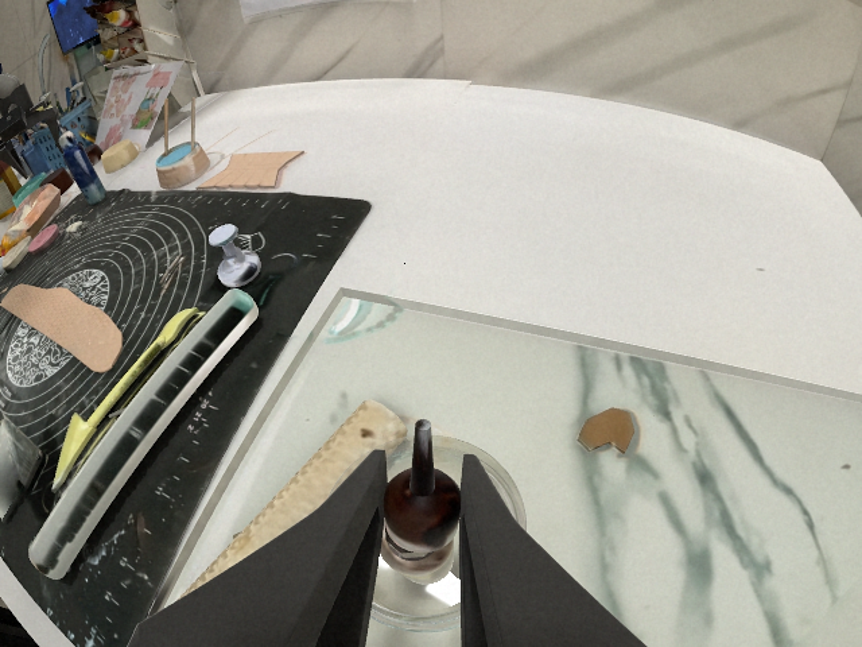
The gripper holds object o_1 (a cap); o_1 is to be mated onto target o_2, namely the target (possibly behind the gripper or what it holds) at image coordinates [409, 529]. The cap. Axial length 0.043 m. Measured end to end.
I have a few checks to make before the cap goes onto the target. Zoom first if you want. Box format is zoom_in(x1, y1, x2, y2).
zoom_in(300, 380, 540, 620)
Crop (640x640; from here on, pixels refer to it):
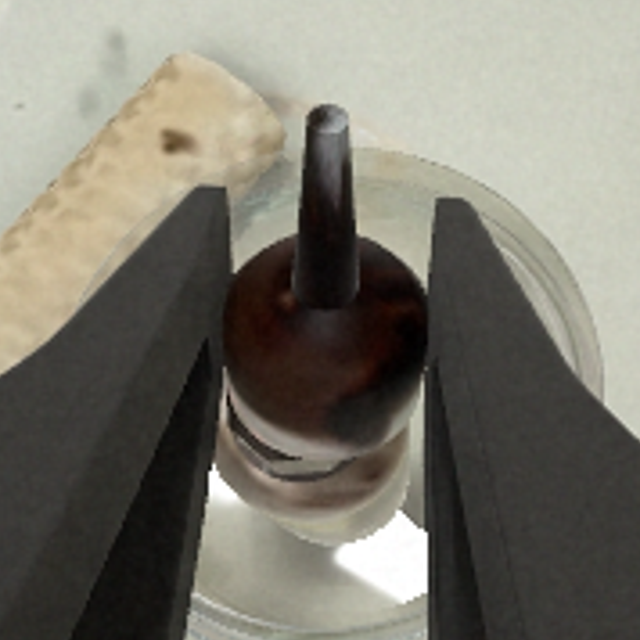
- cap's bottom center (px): (324, 382)
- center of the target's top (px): (292, 397)
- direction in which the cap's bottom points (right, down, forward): [-0.02, 0.83, 0.55]
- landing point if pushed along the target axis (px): (329, 395)
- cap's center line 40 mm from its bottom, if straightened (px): (282, 268)

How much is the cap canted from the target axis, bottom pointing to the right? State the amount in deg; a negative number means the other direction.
-4

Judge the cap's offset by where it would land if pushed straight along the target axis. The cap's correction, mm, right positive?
-4.1 mm

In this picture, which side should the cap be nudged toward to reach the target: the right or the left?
It should be nudged toward the left.

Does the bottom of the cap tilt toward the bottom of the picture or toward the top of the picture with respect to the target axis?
down
